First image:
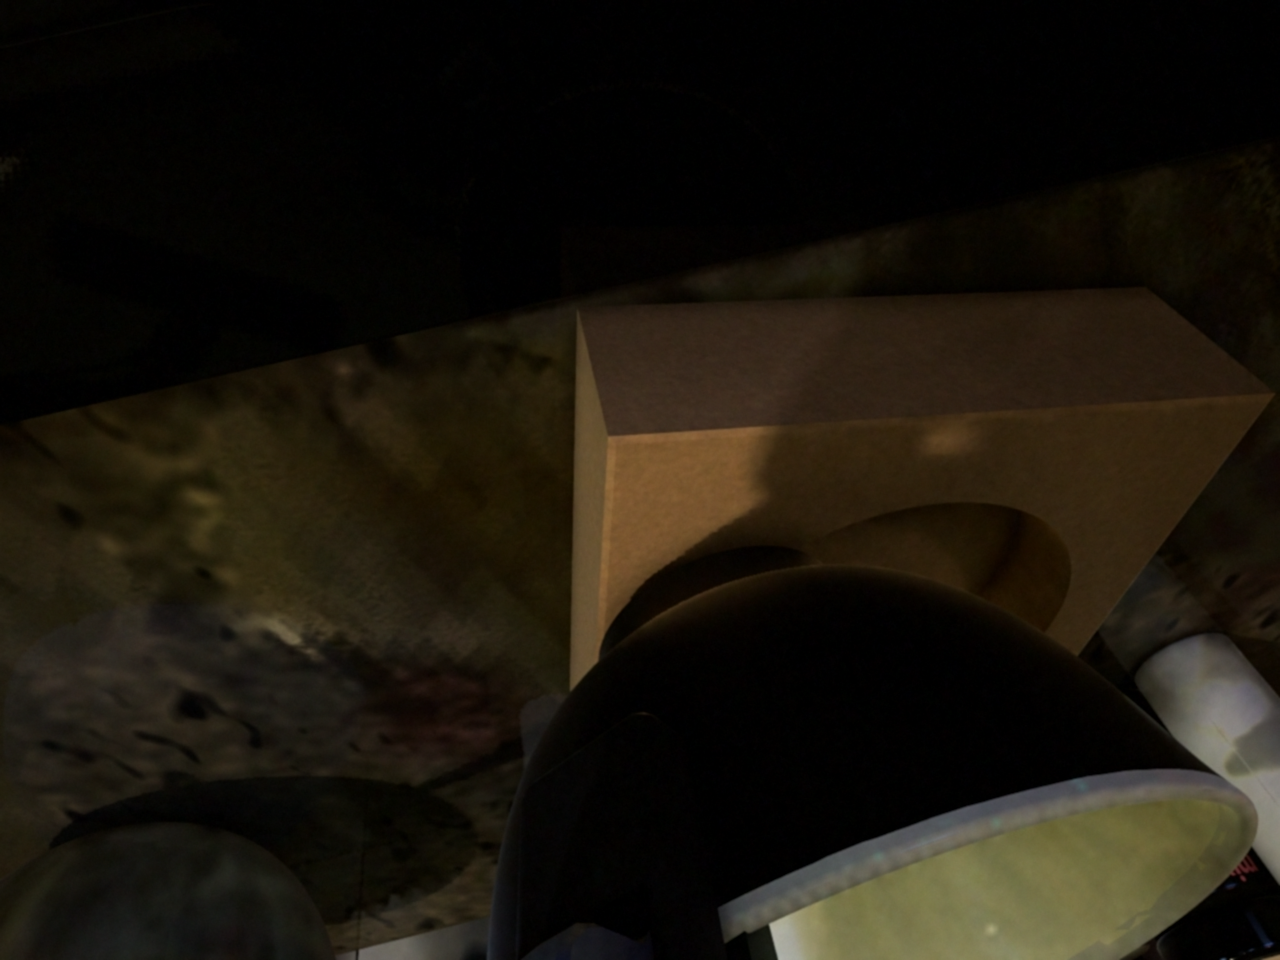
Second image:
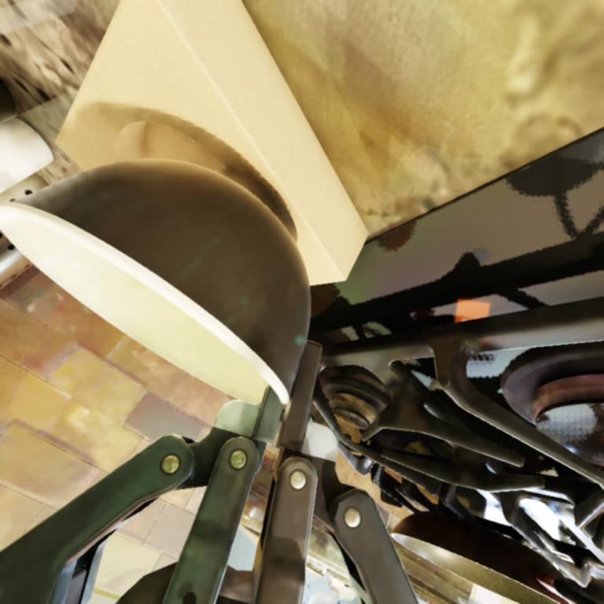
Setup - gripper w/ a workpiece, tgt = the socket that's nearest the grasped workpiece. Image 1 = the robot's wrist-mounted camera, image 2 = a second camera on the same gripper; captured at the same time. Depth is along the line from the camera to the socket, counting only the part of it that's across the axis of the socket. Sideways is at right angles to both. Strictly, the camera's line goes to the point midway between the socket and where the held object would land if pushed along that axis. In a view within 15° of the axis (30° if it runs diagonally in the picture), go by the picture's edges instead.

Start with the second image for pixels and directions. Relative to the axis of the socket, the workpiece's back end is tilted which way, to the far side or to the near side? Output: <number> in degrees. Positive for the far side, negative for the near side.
+5
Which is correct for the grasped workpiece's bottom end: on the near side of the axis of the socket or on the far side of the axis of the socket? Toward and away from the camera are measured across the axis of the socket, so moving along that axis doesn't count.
Near side
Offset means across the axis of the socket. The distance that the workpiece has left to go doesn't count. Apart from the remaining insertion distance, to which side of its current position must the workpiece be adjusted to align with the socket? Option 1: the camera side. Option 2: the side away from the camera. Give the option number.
2
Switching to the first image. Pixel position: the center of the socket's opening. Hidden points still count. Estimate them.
x=878, y=642
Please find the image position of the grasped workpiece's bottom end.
x=720, y=635
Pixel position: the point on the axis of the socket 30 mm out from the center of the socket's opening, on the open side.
x=936, y=764
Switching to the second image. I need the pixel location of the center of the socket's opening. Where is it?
x=189, y=209
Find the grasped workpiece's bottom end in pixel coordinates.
x=250, y=218
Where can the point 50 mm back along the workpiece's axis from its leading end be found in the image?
x=184, y=297
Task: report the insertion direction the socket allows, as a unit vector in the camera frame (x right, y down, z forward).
[0.42, -0.74, 0.53]
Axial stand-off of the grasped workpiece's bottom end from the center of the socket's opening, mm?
4 mm
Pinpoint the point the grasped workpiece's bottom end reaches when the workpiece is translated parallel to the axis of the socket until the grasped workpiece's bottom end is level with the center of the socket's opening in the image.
x=254, y=213
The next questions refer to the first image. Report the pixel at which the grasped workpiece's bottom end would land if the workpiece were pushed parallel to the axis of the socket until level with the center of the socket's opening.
x=715, y=619
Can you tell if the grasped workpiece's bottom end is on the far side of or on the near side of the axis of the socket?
Near side
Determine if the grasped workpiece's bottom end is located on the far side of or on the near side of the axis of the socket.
Near side
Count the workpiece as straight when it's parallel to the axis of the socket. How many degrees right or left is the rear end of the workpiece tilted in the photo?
5° right.
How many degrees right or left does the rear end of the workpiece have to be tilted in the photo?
5° left.
